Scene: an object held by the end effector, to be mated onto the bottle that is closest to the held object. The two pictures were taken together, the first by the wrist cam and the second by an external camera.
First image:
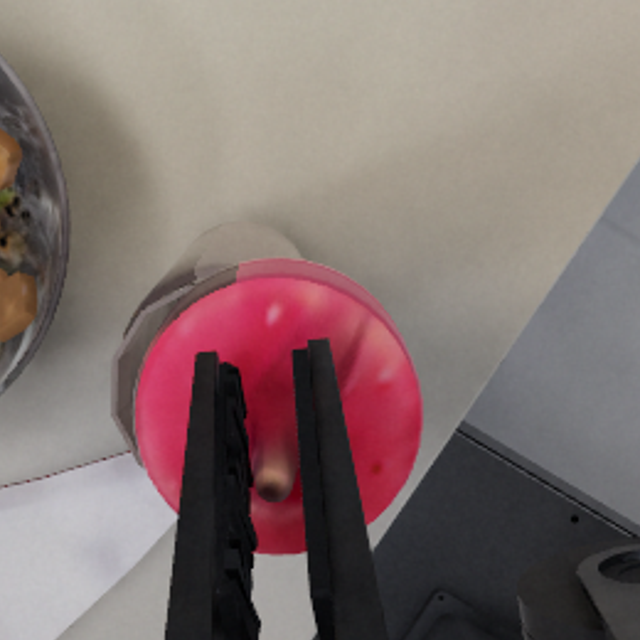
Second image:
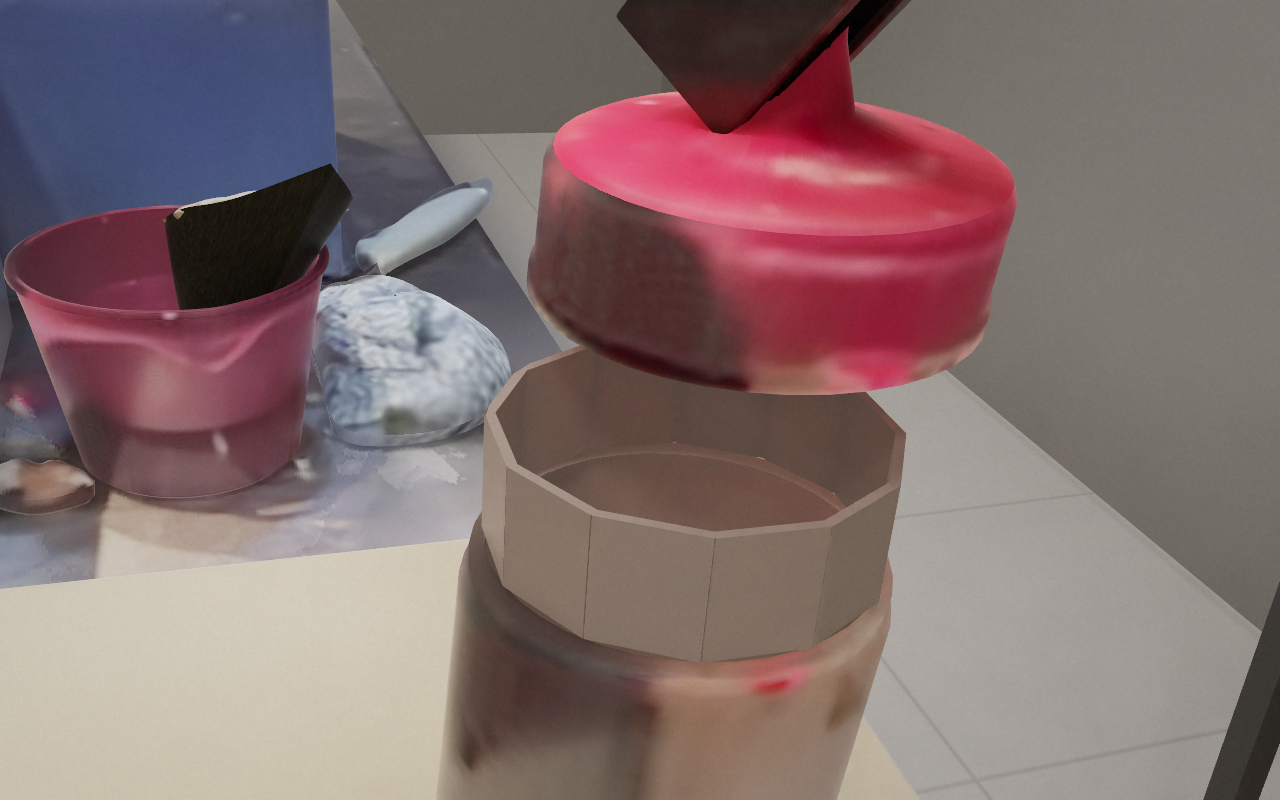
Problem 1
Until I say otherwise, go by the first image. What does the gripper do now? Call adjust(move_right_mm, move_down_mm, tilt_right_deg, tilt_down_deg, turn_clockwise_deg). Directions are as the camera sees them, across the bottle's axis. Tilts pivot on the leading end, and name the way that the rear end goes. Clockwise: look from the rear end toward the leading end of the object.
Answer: adjust(-14.2, 3.1, 1, 0, 0)
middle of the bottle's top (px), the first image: (220, 392)
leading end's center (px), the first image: (278, 393)
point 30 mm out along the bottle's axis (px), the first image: (209, 423)
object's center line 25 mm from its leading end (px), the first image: (274, 420)
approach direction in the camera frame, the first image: [0.02, -0.15, 0.99]
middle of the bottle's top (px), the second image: (698, 422)
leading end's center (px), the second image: (755, 288)
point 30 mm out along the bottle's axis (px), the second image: (721, 200)
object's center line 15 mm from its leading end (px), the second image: (766, 181)
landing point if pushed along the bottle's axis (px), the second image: (744, 382)
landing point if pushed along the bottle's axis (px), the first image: (278, 380)
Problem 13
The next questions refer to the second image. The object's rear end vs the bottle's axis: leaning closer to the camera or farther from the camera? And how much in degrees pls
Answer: 1° closer
